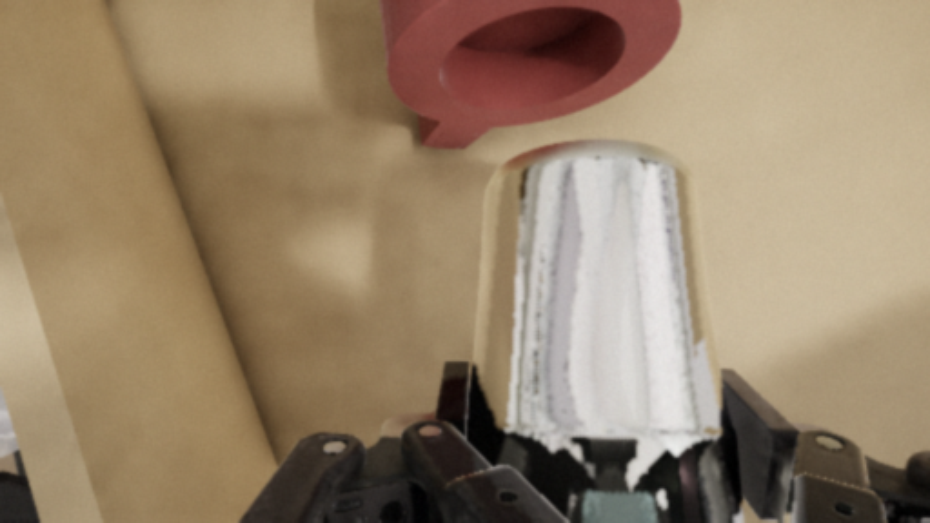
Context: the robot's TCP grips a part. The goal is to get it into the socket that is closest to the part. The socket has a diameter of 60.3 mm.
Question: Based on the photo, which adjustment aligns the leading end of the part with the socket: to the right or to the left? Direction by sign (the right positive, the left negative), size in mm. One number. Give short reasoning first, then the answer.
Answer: Leading end at (585, 176), socket at (531, 65)
Gap along the axis ≈ 44.1 mm
Pushed straight in, it lands at (561, 38)
Its miss has a component of 34.0 px to the right
Scale that way ≈ 3.25 px/mm
Offset = 34.0 / 3.25 = 10.5 mm
Answer: -10.5
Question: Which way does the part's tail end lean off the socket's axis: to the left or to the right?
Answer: left
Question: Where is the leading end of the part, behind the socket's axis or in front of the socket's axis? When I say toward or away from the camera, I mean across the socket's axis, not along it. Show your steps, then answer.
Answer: Leading end at (585, 176), socket at (531, 65)
Gap along the axis ≈ 44.1 mm
Pushed straight in, it lands at (561, 38)
Its miss has a component of 19.8 px toward the viewer
Scale that way ≈ 1.64 px/mm
Offset = 19.8 / 1.64 = 12.1 mm
Answer: in front
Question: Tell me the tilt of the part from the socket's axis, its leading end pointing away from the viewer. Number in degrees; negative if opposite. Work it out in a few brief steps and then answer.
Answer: If it were straight, the part would be seen about 73° from end-on
It's seen about 68° from end-on
Its tail end leans 73 - 68 = 5° toward the viewer, so its leading end points away from the viewer
Answer: +5
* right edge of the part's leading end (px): (684, 170)
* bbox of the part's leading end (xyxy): [493, 135, 685, 206]
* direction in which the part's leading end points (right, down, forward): [0.02, -0.97, 0.23]
